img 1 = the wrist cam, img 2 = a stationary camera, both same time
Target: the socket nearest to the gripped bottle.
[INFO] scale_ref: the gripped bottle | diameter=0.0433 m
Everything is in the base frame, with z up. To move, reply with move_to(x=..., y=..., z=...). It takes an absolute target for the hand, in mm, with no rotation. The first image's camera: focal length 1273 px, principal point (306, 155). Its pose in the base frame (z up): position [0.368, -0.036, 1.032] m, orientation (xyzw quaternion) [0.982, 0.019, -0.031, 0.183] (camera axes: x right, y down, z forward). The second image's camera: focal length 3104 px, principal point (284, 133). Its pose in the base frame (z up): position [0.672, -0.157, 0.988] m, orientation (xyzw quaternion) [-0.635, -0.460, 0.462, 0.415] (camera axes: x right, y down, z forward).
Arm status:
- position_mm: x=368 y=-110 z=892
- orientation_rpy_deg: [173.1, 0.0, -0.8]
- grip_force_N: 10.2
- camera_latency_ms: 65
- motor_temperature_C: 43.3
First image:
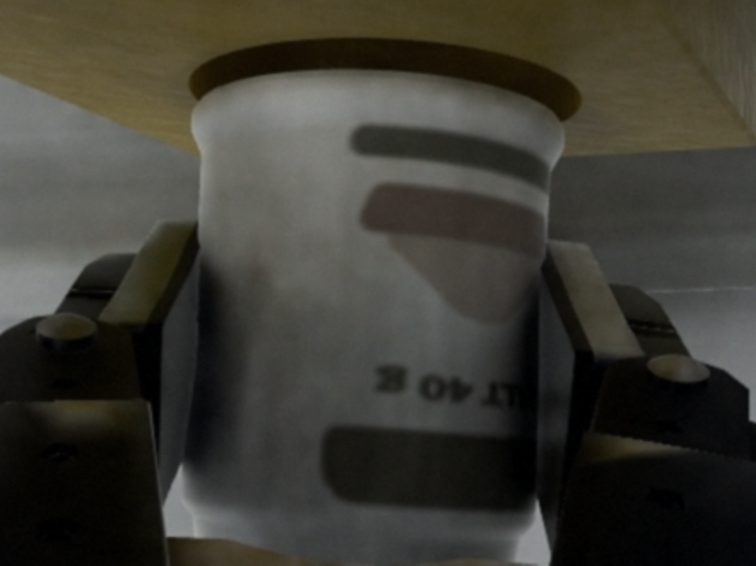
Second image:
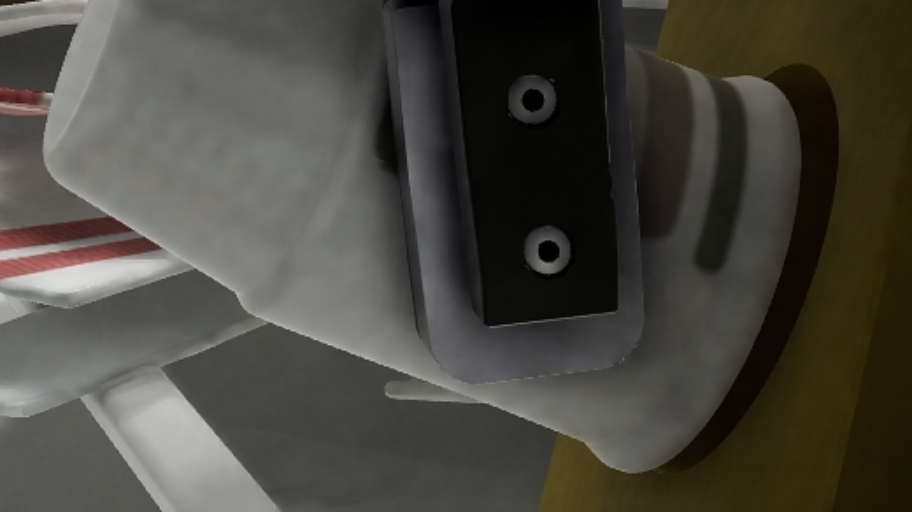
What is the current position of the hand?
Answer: x=368 y=-110 z=892
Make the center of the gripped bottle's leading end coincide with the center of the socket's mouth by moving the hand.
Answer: move_to(x=369, y=-107, z=893)
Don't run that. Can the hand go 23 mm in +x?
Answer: move_to(x=391, y=-110, z=892)
